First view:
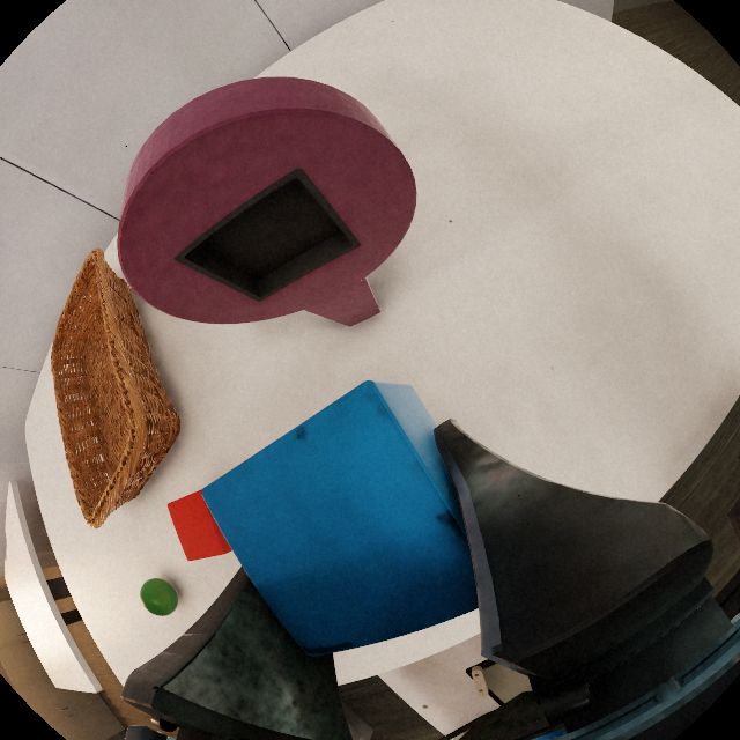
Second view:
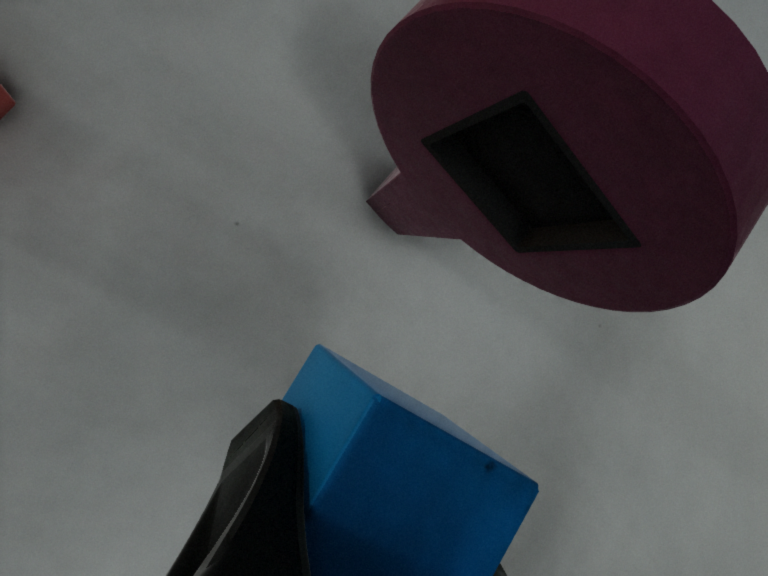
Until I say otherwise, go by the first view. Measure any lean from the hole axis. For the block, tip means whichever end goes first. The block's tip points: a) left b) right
a
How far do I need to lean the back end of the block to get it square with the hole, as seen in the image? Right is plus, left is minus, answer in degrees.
-12°
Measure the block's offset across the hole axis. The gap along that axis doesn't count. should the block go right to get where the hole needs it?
yes
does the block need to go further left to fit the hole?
no
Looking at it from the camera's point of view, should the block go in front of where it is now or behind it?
behind
